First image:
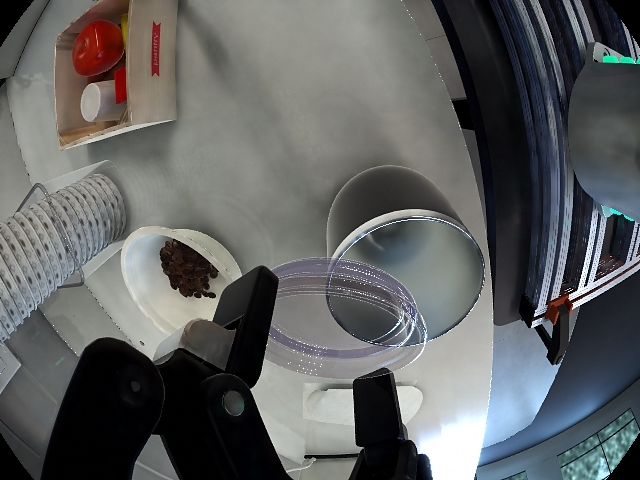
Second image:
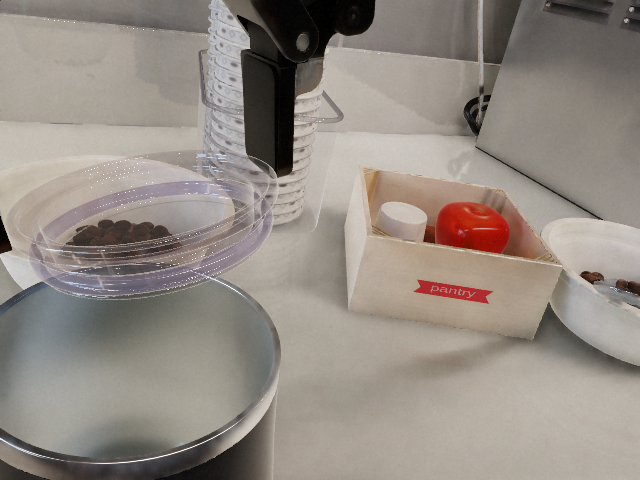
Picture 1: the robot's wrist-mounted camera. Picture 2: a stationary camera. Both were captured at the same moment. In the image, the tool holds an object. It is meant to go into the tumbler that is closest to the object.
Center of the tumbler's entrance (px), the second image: (135, 339)
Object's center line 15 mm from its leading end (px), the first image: (328, 343)
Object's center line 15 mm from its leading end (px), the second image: (149, 196)
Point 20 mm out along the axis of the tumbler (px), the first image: (416, 324)
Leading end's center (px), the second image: (159, 240)
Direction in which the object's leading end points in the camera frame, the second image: [0.06, 0.89, 0.45]
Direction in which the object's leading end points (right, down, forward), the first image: [0.13, -0.65, 0.75]
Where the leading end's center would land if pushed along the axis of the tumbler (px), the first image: (334, 297)
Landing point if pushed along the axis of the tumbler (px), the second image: (158, 268)
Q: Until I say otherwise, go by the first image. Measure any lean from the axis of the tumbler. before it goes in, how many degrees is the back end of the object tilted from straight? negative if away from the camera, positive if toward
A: -13°
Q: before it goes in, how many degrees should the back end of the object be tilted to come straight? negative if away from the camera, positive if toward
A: +13°
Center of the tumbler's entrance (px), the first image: (408, 294)
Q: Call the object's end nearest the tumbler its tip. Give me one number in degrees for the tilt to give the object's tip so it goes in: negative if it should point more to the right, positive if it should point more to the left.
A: +3°
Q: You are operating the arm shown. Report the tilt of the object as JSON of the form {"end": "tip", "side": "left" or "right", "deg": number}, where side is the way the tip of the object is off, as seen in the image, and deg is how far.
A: {"end": "tip", "side": "right", "deg": 3}
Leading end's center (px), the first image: (332, 312)
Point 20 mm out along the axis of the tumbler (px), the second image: (135, 276)
